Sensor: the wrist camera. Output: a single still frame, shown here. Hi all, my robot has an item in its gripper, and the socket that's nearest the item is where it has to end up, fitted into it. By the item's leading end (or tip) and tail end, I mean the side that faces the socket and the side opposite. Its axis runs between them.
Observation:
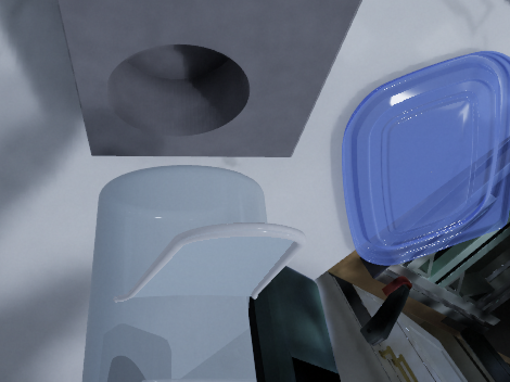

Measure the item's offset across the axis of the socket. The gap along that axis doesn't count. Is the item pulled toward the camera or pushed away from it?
pulled
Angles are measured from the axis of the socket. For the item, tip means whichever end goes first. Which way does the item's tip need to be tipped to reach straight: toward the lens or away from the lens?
Away from the lens, by 9°.
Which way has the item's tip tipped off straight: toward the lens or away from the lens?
Toward the lens, by 9°.
